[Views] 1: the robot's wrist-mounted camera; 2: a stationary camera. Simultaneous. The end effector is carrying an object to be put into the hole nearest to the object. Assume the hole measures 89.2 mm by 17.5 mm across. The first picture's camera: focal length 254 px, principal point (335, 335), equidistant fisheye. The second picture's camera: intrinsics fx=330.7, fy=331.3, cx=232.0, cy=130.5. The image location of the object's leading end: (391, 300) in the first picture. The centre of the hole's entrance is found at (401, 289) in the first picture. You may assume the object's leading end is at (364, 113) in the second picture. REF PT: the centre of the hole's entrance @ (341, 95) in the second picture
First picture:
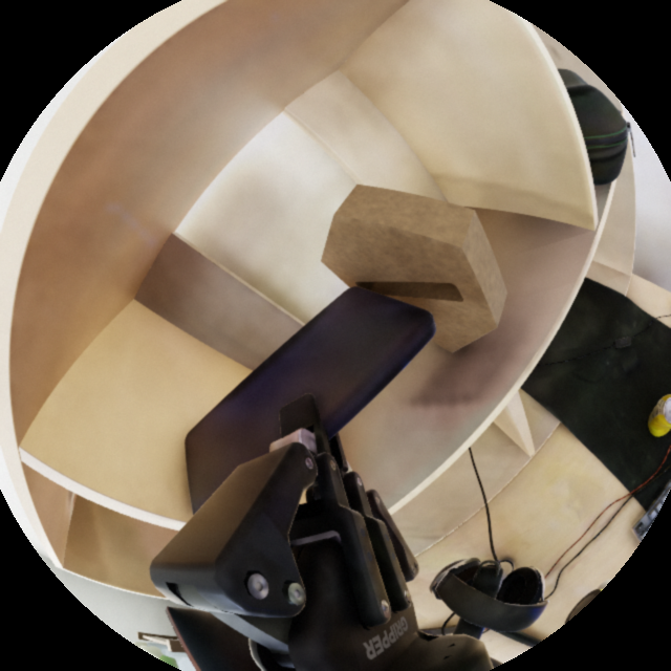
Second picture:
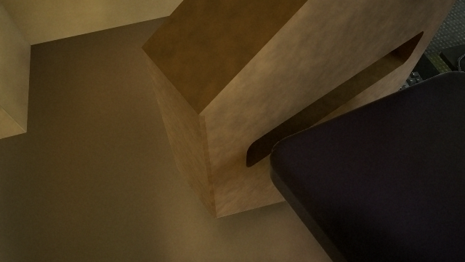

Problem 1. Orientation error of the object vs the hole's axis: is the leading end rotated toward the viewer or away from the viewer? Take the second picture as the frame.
Away
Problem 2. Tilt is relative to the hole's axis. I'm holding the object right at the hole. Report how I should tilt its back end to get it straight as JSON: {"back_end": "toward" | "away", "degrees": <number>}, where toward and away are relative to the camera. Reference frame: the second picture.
{"back_end": "away", "degrees": 18}
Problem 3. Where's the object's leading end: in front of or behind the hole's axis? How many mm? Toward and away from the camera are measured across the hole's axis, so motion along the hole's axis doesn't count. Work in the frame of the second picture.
In front, 2.6 mm
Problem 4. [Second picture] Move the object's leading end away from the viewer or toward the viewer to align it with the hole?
Away
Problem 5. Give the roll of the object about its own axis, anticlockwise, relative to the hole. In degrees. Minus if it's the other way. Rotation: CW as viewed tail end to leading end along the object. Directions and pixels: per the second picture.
-4
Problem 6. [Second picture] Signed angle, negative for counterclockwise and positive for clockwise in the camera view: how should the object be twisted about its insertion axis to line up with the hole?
-4°
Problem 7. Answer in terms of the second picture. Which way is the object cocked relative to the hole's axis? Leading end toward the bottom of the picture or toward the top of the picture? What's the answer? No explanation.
Down
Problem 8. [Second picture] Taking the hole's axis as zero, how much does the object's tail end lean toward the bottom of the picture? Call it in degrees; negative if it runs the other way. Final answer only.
-2
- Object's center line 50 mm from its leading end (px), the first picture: (335, 352)
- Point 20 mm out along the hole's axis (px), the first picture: (388, 313)
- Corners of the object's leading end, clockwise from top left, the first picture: (355, 283), (433, 310), (438, 325), (361, 294)
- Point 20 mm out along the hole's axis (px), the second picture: (385, 131)
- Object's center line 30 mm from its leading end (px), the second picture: (439, 169)
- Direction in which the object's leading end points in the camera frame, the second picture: [-0.43, -0.57, 0.70]
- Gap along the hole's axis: 11.3 mm
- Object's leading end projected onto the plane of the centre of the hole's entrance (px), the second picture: (340, 93)
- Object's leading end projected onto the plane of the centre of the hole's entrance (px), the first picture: (398, 287)
